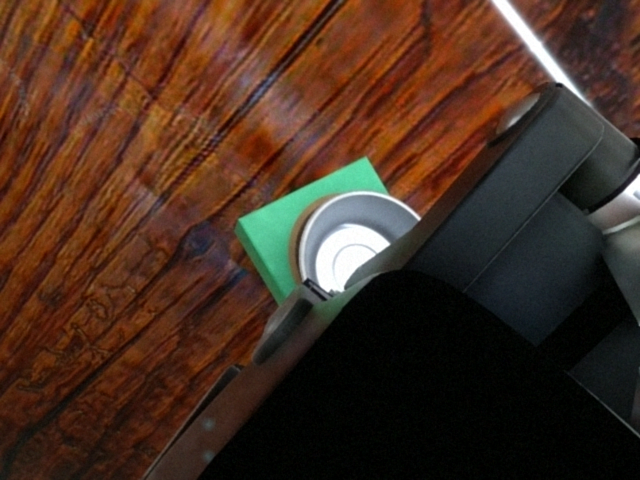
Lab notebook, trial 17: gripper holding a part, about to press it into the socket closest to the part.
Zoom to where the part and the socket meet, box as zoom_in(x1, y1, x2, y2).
zoom_in(230, 130, 490, 390)
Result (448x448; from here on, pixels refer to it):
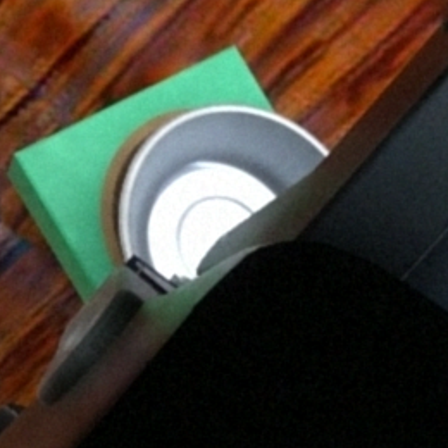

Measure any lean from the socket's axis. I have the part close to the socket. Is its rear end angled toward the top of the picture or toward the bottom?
Top

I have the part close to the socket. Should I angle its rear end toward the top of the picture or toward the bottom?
Bottom

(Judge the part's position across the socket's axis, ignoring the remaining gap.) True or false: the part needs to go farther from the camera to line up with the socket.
True

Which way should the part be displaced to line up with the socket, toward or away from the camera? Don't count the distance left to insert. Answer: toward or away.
away

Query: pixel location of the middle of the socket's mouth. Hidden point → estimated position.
(209, 214)

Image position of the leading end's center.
(222, 243)

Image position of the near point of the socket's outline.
(116, 241)

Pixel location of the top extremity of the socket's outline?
(179, 120)

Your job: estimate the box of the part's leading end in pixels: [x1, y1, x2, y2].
[138, 162, 299, 333]

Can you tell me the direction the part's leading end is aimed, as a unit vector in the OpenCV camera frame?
[-0.29, 0.32, 0.90]

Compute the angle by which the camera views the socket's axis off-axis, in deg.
28°

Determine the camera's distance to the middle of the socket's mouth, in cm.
17.1 cm

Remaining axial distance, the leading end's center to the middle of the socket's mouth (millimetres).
9.1 mm

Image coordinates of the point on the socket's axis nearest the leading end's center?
(222, 209)

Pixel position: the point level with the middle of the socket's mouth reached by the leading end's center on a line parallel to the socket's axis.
(209, 246)
